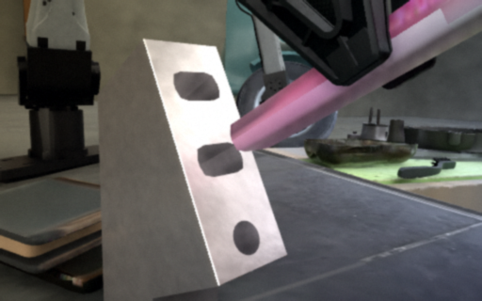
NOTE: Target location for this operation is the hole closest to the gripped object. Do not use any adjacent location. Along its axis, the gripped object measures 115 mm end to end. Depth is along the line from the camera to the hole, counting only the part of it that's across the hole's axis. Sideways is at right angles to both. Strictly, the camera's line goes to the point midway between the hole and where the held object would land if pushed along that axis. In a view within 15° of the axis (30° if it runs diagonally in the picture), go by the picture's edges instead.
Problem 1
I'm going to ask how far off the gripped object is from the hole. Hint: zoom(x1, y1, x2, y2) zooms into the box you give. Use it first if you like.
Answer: zoom(202, 0, 482, 280)
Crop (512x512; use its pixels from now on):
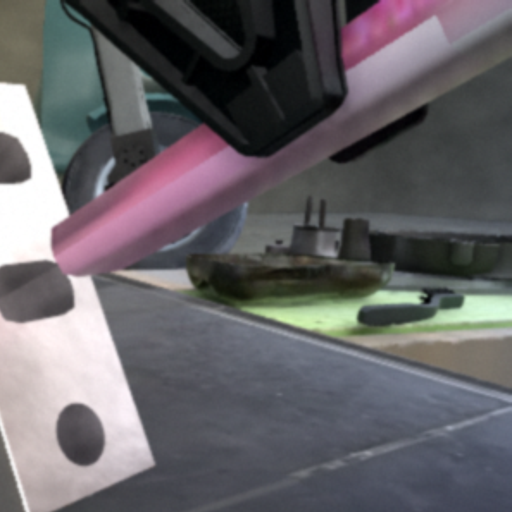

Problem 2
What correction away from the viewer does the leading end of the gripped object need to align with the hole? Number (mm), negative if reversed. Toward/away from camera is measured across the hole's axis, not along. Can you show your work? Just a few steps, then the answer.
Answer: Leading end at (91, 247), hole at (34, 290)
Gap along the axis ≈ 17.7 mm
Pushed straight in, it lands at (37, 278)
Its miss has a component of 9.1 px away from the viewer
Scale that way ≈ 3.49 px/mm
Offset = 9.1 / 3.49 = 2.6 mm
Answer: -2.6

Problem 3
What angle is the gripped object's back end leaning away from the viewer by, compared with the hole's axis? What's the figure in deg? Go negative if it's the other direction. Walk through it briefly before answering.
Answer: Leading end at (91, 247)
50 mm back along its center line: (304, 122)
If it were straight, that would be at (314, 117)
The difference has a component of 10.1 px toward the viewer
At about 2.87 px/mm, that's 10.1 / 2.87 = 3.5 mm
Its back end leans asin(3.5 / 50) = 4° that way, so its leading end points away from the viewer
Answer: -4

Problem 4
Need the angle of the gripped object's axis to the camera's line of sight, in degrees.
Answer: 44°

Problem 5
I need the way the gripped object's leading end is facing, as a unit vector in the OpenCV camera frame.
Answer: [-0.58, 0.33, 0.75]
